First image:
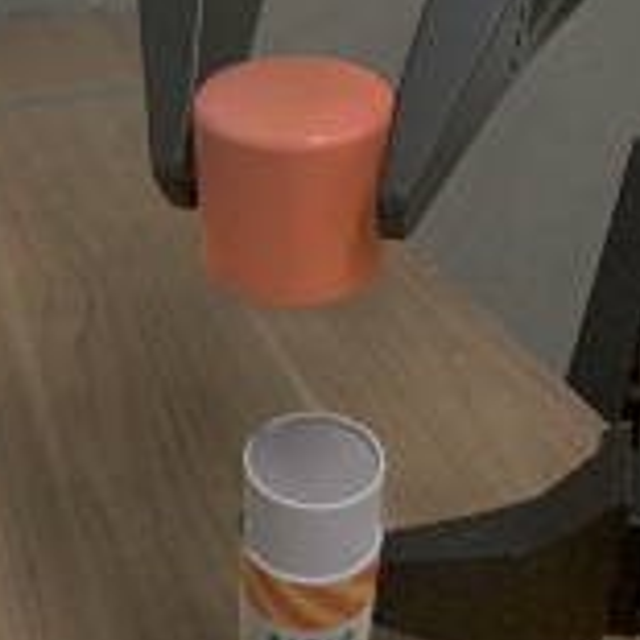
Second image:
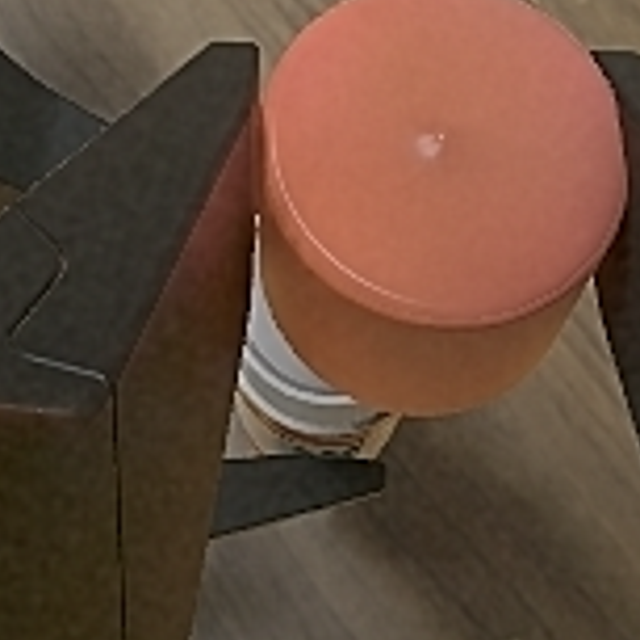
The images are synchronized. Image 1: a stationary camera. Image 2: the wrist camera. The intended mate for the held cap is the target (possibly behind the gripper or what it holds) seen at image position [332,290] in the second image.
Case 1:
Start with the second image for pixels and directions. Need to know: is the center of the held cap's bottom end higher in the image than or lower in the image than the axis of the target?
lower
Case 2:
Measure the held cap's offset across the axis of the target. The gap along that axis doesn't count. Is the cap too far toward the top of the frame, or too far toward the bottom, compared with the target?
Too far toward the bottom
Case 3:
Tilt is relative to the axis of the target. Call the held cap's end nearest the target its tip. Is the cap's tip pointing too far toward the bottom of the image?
Yes
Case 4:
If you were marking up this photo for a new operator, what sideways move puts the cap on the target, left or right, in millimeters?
Left, 5.9 mm
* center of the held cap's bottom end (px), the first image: (293, 251)
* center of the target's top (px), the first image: (314, 456)
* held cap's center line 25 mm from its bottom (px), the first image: (293, 92)
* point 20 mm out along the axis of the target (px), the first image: (319, 364)
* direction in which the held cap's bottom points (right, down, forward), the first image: [0.02, 0.72, 0.69]
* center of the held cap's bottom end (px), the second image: (414, 252)
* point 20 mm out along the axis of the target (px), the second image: (339, 247)
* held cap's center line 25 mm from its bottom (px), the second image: (444, 133)
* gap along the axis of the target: 36.9 mm
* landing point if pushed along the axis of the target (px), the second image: (385, 331)
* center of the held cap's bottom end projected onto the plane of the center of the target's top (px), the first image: (288, 434)
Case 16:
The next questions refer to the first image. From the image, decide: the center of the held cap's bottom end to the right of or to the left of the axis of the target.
left
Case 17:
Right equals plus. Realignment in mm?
4.8 mm
